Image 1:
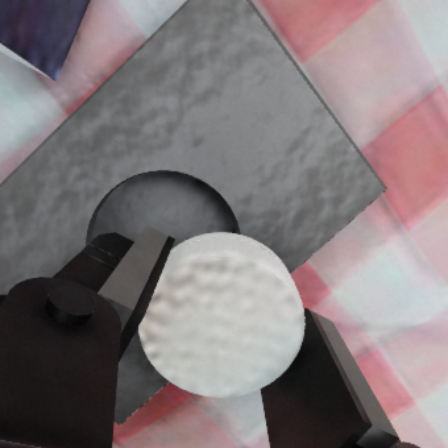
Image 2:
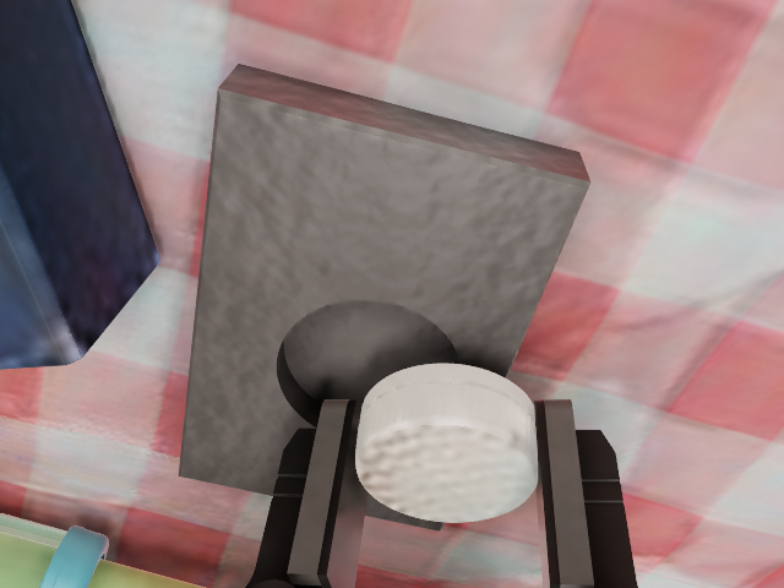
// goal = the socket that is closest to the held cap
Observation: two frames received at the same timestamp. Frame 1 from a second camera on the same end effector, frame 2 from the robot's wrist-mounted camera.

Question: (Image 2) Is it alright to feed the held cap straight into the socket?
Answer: Not yet. Tilt the held cap's tail end 10° to the near side, pivoting on its leading end. Move the held cap 17.2 mm left. Then guide it straight in.
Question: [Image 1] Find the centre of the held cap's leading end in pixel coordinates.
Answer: (220, 303)
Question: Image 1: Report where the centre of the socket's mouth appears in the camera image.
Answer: (165, 250)
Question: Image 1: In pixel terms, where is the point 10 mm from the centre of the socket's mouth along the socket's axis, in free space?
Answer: (165, 258)
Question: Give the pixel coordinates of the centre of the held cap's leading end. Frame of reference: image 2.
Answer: (448, 420)
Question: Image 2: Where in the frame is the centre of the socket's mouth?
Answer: (368, 376)
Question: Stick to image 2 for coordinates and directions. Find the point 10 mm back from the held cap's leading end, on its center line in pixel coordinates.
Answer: (446, 462)
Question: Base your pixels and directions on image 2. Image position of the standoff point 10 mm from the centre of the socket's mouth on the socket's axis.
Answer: (364, 408)
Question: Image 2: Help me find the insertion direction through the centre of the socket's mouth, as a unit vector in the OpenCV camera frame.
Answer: [0.07, -0.55, 0.83]
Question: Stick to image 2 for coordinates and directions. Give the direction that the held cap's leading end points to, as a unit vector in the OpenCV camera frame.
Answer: [0.09, -0.68, 0.72]
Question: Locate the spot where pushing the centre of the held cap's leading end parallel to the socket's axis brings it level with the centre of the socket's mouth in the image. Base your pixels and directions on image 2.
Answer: (448, 387)
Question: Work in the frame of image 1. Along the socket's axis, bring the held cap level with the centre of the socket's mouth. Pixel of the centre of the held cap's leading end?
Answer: (215, 290)
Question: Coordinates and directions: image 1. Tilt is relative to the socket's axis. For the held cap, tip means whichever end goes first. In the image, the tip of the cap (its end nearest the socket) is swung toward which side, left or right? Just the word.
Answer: right
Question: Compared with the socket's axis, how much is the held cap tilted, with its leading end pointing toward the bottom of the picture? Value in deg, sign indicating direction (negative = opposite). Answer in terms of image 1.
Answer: -7
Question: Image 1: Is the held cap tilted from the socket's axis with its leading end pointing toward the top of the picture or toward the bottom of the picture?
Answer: up
